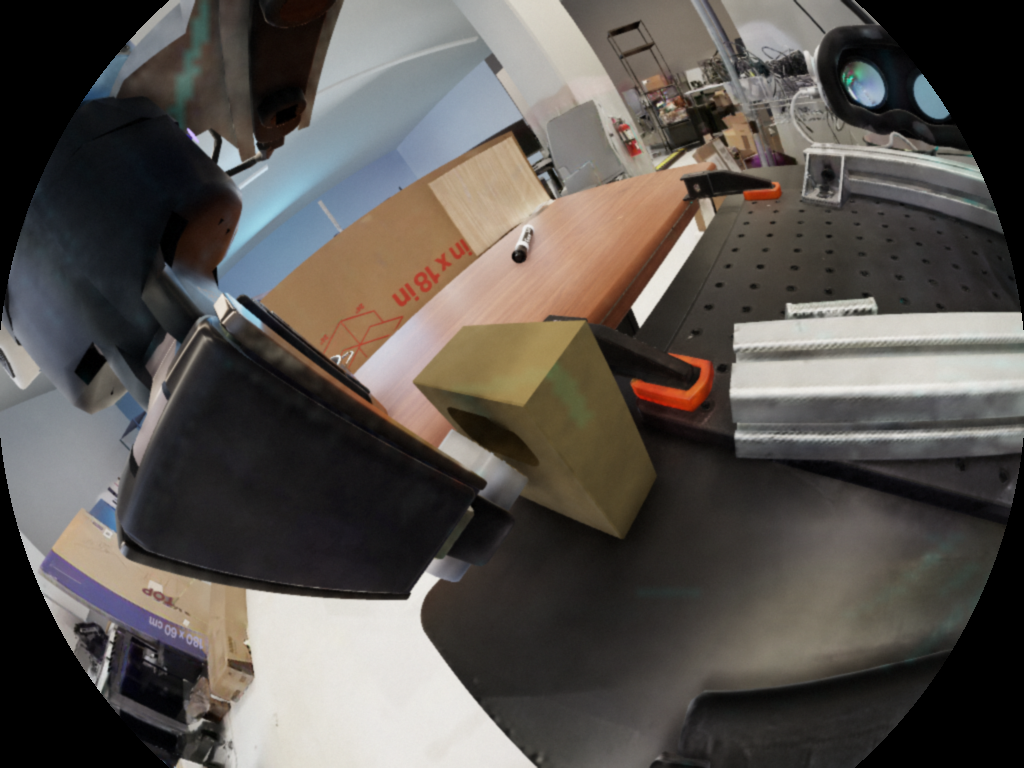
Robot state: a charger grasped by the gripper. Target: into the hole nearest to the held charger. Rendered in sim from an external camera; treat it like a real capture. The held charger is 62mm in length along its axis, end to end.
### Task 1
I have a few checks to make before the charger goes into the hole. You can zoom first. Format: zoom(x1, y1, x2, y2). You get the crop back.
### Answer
zoom(410, 370, 580, 540)
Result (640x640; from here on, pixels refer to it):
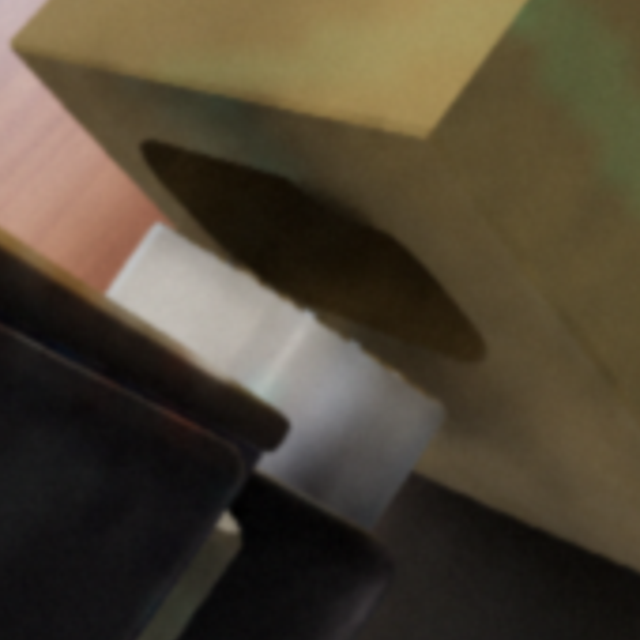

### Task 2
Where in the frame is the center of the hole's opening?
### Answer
(302, 250)

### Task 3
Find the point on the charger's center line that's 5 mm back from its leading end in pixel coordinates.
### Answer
(269, 352)

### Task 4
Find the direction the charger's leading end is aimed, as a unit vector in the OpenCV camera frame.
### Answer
[0.55, -0.80, 0.23]

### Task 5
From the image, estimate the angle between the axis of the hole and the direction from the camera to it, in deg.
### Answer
75

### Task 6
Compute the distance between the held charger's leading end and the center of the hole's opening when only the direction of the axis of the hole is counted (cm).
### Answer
0.43

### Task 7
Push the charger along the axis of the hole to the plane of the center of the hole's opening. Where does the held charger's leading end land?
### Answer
(320, 279)

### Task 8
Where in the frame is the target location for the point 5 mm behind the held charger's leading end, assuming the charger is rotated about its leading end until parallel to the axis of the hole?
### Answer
(267, 350)

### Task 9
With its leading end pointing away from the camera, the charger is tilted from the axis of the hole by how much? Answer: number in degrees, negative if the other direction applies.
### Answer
-11

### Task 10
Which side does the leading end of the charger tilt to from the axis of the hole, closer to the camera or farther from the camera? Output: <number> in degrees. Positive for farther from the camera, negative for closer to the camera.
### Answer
-11

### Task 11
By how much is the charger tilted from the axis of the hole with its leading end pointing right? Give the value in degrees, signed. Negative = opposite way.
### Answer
-3

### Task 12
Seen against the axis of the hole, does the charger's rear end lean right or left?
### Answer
Right

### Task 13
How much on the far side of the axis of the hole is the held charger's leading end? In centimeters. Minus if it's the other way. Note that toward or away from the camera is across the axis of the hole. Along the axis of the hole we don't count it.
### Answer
+0.50

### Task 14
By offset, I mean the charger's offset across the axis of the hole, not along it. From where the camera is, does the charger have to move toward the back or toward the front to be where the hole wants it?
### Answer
front
